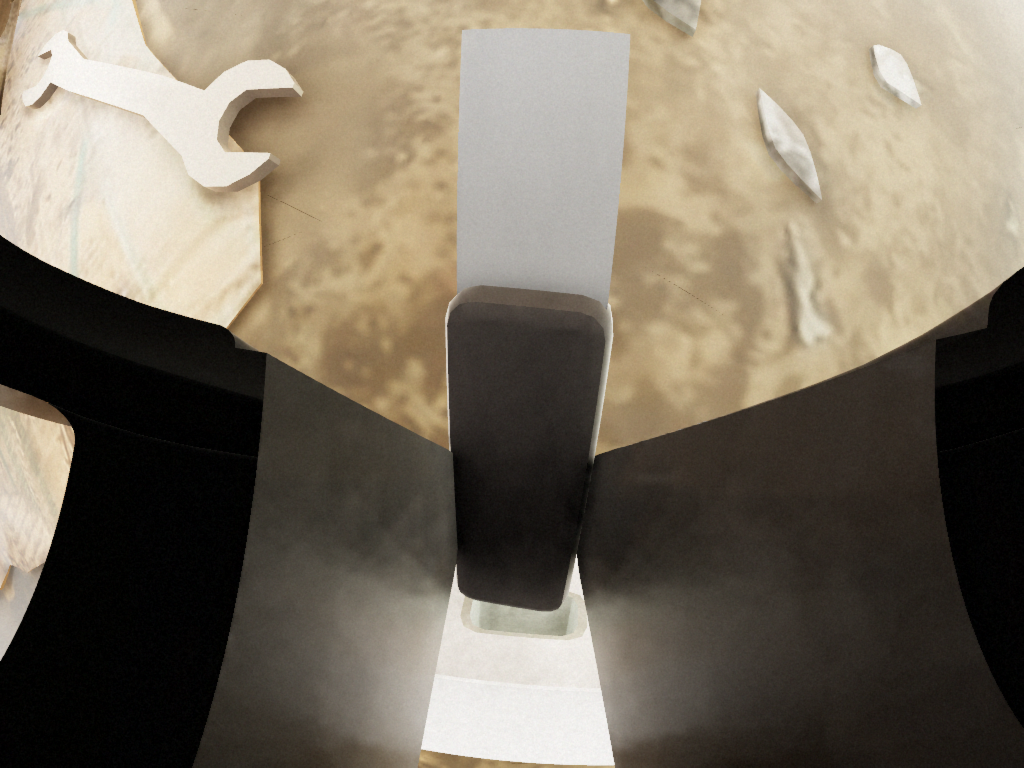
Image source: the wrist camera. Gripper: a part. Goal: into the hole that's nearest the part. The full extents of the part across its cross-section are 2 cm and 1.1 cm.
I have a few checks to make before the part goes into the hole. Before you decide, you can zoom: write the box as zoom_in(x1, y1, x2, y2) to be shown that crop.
zoom_in(200, 130, 800, 730)
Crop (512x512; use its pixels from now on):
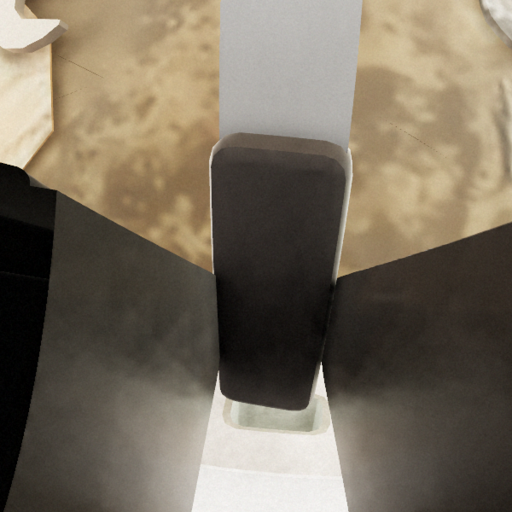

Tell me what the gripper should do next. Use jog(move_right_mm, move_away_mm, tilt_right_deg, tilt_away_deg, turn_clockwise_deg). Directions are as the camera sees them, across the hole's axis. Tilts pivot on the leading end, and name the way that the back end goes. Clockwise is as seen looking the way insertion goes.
jog(2.6, 1.9, 0, 10, -5)

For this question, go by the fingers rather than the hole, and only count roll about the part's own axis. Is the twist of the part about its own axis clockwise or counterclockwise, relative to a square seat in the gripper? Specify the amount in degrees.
clockwise, 10°

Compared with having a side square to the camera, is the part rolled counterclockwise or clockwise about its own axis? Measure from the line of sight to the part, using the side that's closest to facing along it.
clockwise
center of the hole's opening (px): (277, 410)
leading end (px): (267, 392)
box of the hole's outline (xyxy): [230, 390, 322, 431]
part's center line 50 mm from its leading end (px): (281, 174)
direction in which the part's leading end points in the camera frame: [-0.04, 0.88, 0.47]
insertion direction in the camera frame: [-0.05, 0.95, 0.32]
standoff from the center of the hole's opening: 8 mm
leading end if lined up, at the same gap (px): (279, 387)
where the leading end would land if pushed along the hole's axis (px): (265, 415)
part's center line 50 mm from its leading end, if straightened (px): (283, 158)
